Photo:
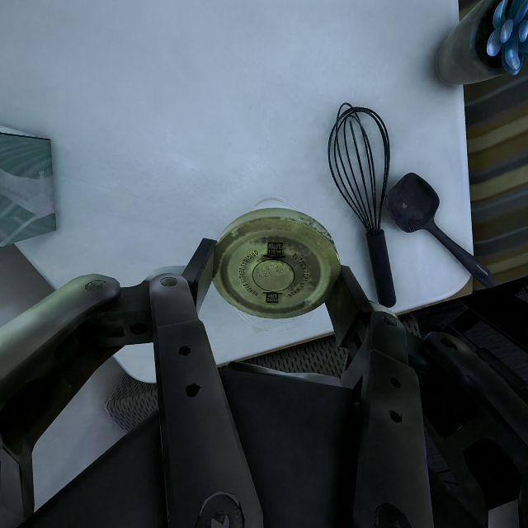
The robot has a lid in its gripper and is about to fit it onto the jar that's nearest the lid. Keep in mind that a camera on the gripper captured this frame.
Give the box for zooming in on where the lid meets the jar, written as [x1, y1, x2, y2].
[160, 110, 440, 390]
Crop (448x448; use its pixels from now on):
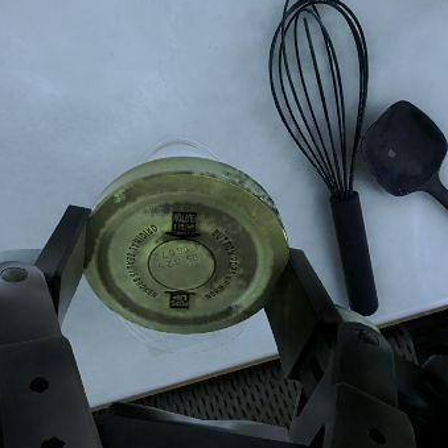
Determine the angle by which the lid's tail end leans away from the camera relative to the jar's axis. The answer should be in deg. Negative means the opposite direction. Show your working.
If it were straight, the lid would be seen about 23° from end-on
It's seen about 37° from end-on
Its tail end leans 37 - 23 = 14° farther from the camera, so its leading end points closer to the camera
Answer: 14
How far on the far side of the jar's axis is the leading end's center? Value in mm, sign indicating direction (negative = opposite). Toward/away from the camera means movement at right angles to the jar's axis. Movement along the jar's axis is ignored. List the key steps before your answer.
Leading end at (183, 247), jar at (184, 296)
Gap along the axis ≈ 14.2 mm
Pushed straight on, it lands at (182, 232)
Its miss has a component of 63.7 px closer to the camera
Scale that way ≈ 2.3 px/mm
Offset = 63.7 / 2.3 = 27.7 mm
Answer: -27.7
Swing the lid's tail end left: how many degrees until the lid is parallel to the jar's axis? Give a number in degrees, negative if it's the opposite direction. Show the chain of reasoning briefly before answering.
Leading end at (183, 247)
10 mm back along its center line: (182, 266)
If it were straight, that would be at (183, 259)
The difference has a component of 1.3 px left
At about 3.18 px/mm, that's 1.3 / 3.18 = 0.4 mm
Its tail end leans asin(0.4 / 10) = 2° that way, so its leading end points right
Answer: -2
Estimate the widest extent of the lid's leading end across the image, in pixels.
196 px
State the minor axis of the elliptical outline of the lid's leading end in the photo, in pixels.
157 px
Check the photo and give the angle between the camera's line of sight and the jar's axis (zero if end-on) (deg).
31°
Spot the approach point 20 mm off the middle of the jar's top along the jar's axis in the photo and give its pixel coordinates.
(185, 325)
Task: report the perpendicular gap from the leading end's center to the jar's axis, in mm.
27.7 mm
